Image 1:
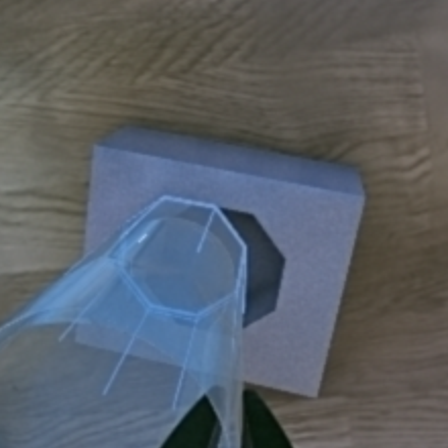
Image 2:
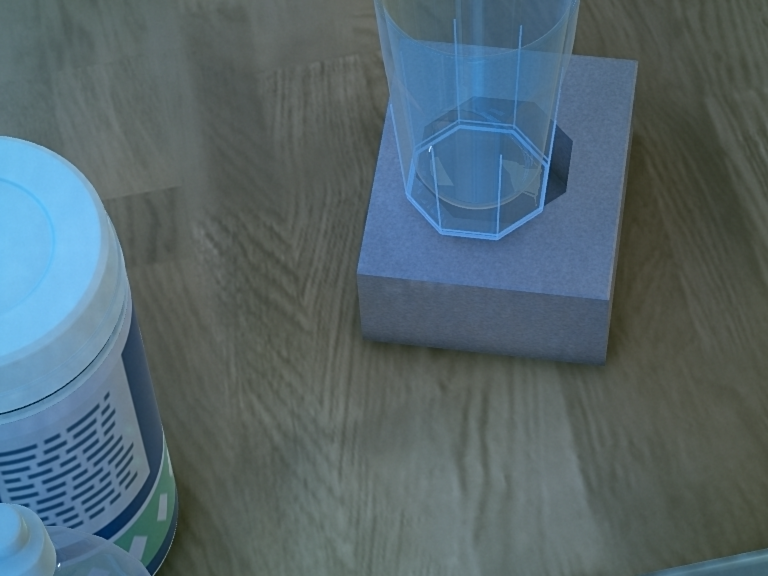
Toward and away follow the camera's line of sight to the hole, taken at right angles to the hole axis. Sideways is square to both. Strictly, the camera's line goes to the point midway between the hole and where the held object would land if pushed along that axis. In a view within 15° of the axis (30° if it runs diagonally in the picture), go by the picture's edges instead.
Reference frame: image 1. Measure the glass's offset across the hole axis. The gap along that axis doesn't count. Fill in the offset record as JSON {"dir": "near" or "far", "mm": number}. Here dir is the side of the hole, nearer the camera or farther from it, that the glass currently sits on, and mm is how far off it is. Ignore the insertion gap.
{"dir": "near", "mm": 1.1}
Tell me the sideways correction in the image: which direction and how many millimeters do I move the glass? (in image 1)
Right, 16.2 mm
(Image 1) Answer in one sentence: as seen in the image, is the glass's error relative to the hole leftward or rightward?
Its error is leftward.
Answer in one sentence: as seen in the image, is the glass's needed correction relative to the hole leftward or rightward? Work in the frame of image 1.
Its needed correction is rightward.
